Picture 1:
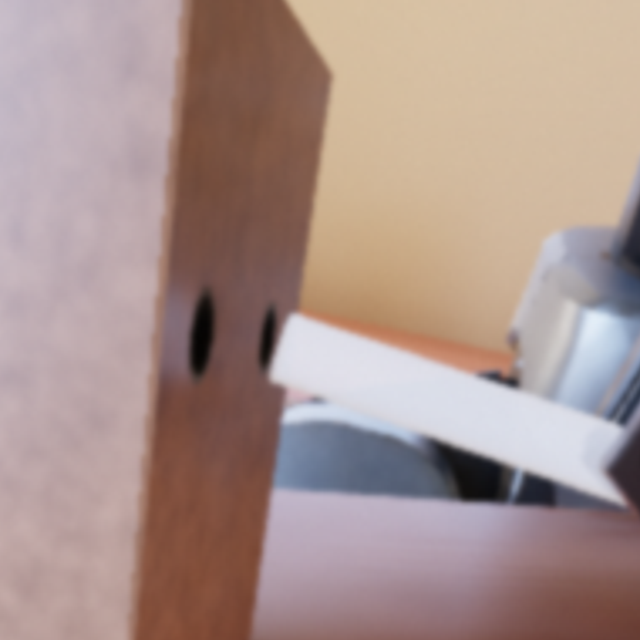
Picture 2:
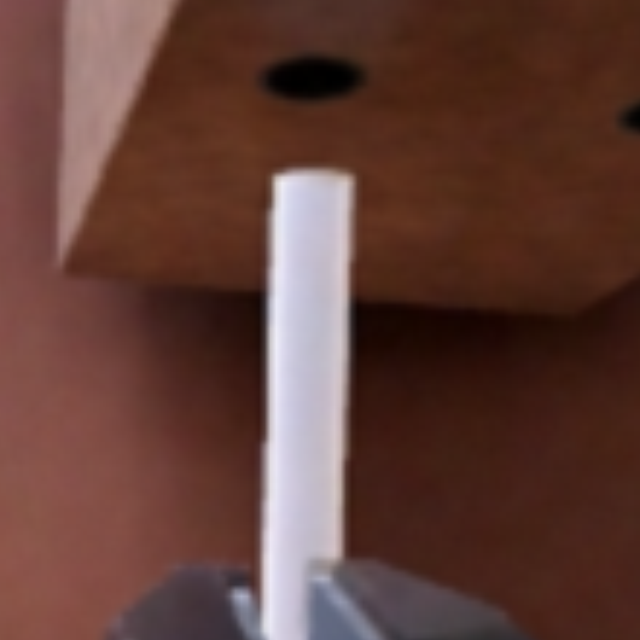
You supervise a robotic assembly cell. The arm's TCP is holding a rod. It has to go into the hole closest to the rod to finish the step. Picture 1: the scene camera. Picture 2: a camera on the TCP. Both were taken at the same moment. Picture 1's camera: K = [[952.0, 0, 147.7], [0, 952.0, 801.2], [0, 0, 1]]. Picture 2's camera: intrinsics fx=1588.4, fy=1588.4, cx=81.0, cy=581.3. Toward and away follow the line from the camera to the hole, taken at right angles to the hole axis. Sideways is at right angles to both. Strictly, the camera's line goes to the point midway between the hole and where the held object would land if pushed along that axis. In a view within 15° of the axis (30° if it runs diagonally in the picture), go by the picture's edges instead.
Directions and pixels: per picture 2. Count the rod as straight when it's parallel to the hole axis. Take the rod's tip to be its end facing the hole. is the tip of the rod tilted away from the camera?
no
